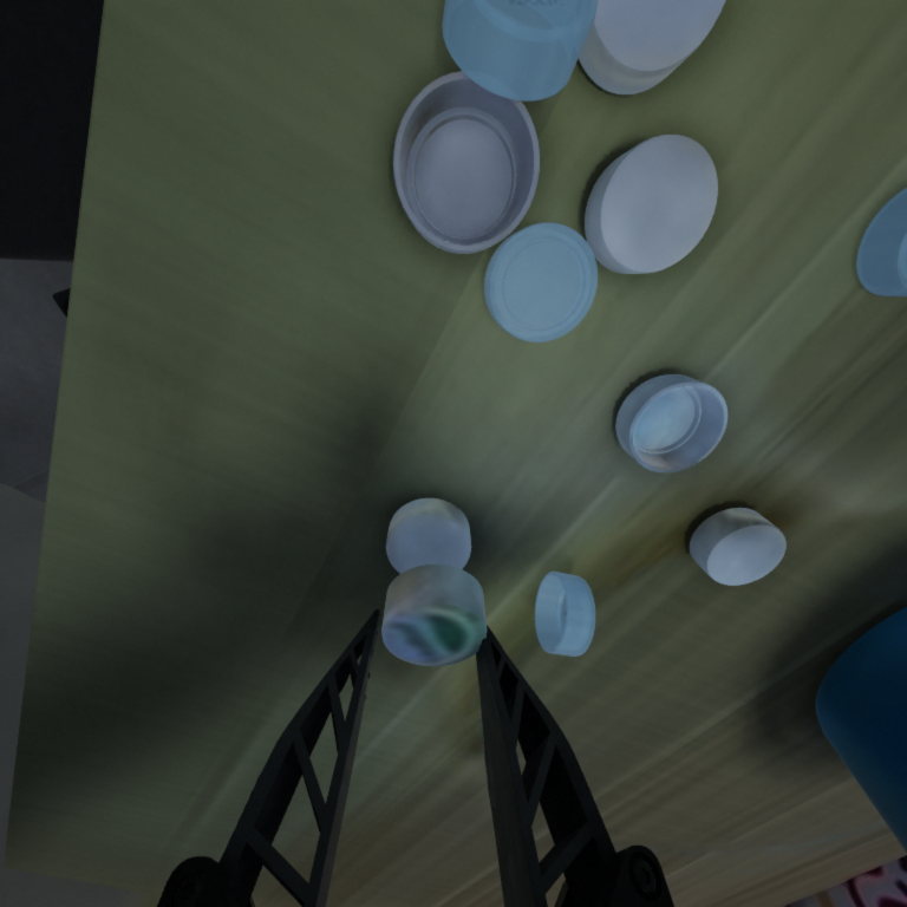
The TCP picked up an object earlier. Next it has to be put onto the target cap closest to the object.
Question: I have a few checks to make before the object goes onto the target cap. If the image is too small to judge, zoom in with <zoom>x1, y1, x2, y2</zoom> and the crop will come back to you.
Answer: <zoom>350, 470, 530, 650</zoom>
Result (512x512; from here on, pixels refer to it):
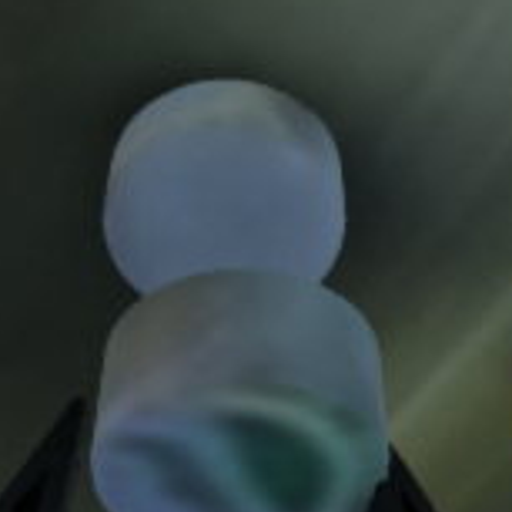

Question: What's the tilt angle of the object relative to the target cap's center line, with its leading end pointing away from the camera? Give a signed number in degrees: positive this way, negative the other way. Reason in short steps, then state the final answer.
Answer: If it were straight, the object would be seen about 46° from end-on
It's seen about 52° from end-on
Its rear end leans 52 - 46 = 6° away from the camera, so its leading end points towards the camera
=> -6

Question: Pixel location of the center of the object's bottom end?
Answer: (242, 363)

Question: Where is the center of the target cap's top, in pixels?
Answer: (224, 232)

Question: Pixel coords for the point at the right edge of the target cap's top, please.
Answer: (345, 234)

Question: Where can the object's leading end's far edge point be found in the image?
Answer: (239, 448)

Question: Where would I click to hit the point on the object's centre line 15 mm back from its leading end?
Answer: (240, 481)

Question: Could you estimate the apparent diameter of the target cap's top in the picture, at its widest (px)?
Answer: 241 px

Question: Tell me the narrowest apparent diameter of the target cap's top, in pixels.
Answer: 193 px

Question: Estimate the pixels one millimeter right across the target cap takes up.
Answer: 7.2

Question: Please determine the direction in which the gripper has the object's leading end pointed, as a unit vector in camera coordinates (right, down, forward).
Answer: [-0.03, -0.51, 0.86]

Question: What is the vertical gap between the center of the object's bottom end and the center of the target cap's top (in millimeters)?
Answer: 23.4 mm

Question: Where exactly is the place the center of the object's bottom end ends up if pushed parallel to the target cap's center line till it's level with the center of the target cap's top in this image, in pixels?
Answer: (245, 233)

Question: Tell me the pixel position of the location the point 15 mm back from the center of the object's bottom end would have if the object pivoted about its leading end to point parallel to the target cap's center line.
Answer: (240, 472)

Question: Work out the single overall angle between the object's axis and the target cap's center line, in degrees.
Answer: 6°

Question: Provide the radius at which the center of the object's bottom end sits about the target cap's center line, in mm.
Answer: 2.9 mm
